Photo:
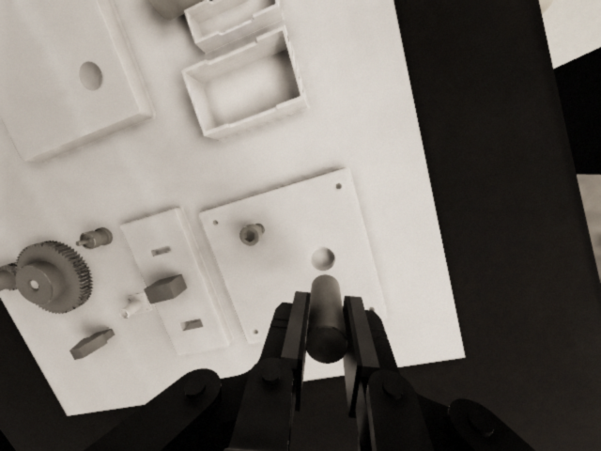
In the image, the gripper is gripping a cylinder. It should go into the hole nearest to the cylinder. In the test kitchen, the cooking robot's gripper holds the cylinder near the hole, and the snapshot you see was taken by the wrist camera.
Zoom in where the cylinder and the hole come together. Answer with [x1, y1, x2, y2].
[240, 220, 410, 390]
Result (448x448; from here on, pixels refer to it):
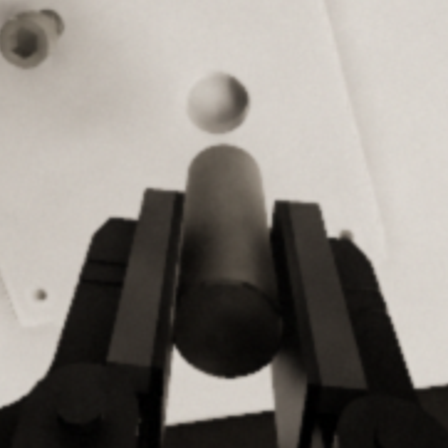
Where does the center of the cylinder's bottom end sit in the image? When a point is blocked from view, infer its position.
(224, 178)
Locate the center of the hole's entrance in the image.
(216, 103)
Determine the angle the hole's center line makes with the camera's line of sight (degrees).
21
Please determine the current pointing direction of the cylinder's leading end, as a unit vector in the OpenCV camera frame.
[0.09, -0.19, 0.98]
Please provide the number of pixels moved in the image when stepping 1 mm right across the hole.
3.8
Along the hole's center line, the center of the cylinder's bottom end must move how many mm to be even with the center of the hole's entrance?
33.3 mm
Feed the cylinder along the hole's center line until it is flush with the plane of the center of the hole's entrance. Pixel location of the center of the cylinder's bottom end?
(227, 119)
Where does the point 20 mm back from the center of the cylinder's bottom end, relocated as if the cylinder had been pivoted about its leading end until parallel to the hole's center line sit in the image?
(221, 228)
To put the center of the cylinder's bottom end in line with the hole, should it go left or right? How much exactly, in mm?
3.4 mm left
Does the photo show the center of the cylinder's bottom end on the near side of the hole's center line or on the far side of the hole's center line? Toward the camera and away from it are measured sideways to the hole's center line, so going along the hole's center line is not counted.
Far side
